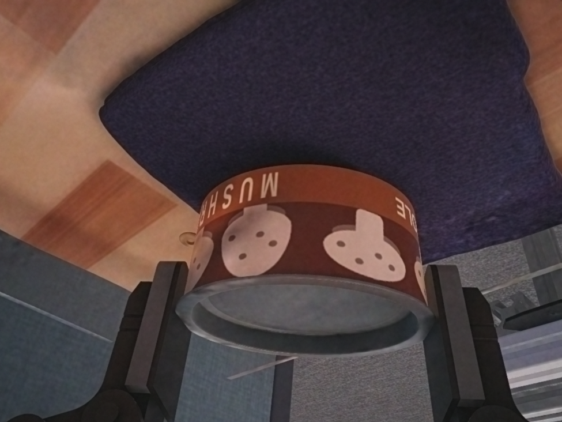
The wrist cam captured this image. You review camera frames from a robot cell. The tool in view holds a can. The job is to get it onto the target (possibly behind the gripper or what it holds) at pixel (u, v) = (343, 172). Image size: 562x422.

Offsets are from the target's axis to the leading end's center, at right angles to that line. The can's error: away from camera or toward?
Away from the camera.
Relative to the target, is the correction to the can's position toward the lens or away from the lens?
Toward the lens
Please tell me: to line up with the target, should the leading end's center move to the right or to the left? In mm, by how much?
10 mm right
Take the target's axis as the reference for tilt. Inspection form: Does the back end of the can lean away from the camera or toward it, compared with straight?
The back end leans 12° away from the camera.
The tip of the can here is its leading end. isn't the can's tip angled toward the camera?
yes
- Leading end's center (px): (306,223)
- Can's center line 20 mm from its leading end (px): (303,287)
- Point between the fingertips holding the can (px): (304,283)
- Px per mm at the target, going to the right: 3.6
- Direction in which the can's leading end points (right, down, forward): [0.07, -0.88, 0.47]
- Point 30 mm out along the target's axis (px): (344,258)
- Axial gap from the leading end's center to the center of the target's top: 9 mm
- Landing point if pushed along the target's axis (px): (307,200)
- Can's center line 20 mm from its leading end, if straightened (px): (303,280)
